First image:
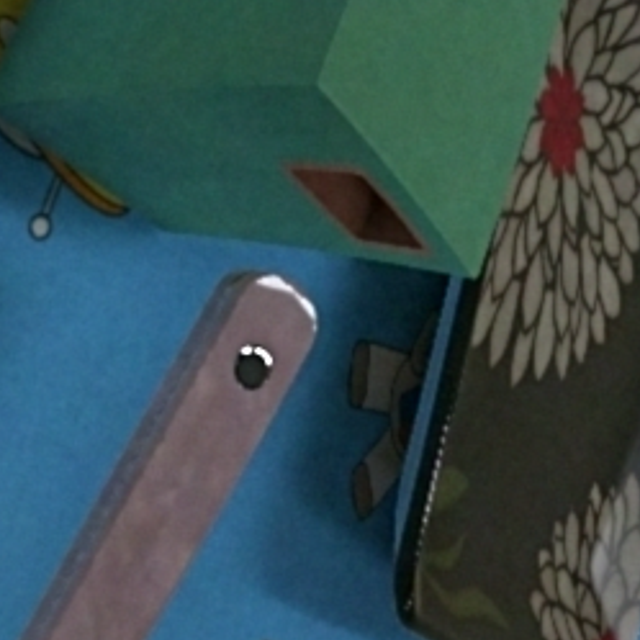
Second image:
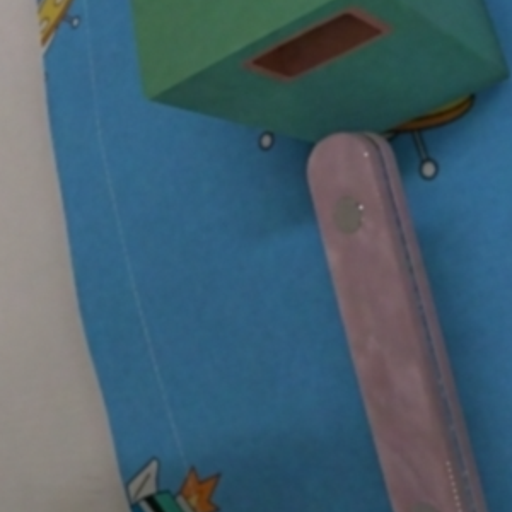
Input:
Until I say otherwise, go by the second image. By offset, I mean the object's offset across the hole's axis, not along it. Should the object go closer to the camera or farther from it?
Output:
Closer
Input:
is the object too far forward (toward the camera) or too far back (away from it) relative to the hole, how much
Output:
too far back, 6 mm
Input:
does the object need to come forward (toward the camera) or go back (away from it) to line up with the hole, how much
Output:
forward, 6 mm
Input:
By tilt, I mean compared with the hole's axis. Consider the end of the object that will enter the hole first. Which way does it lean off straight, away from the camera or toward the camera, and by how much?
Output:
Toward the camera, 6.0°
